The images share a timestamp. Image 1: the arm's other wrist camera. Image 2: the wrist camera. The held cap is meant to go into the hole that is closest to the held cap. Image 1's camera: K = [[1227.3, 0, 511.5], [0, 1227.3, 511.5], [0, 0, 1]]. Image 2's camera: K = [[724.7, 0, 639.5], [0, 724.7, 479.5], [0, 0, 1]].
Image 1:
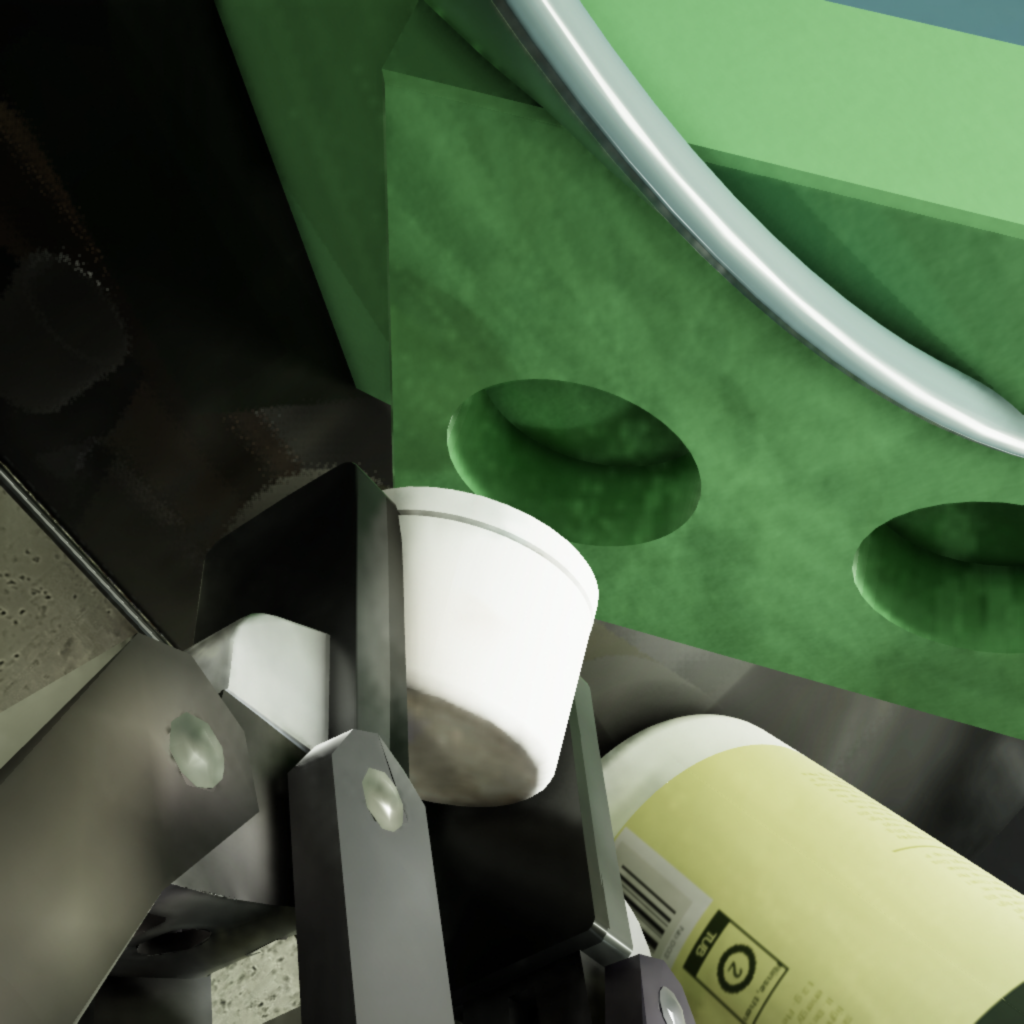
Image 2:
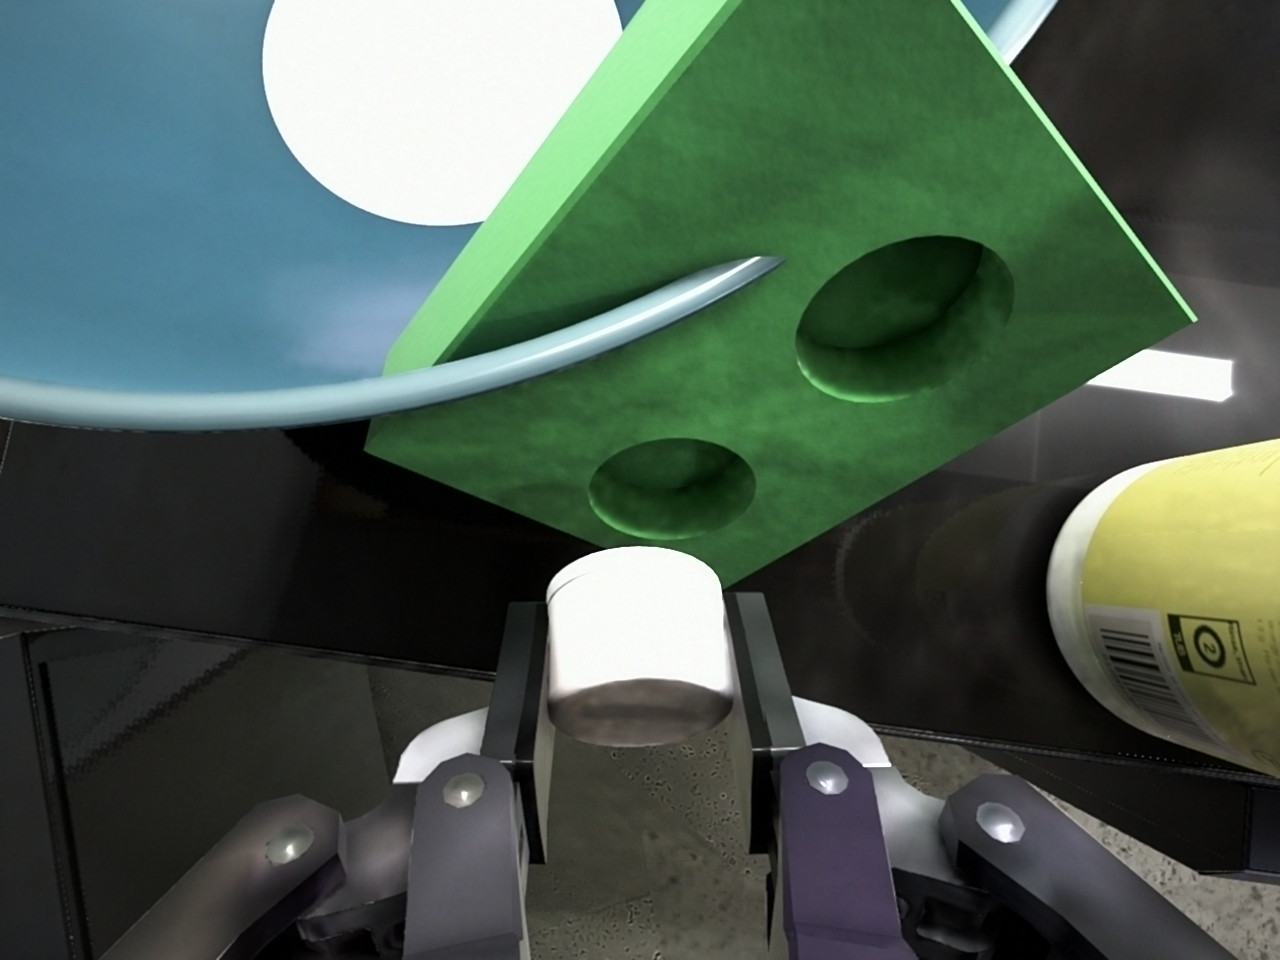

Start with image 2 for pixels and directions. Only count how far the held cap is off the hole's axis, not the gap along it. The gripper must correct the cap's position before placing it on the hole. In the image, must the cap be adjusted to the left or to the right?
To the right

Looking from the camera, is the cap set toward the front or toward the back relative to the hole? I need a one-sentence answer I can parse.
It is set toward the back.

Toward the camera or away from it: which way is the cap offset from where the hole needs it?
Away

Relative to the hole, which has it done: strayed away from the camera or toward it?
away
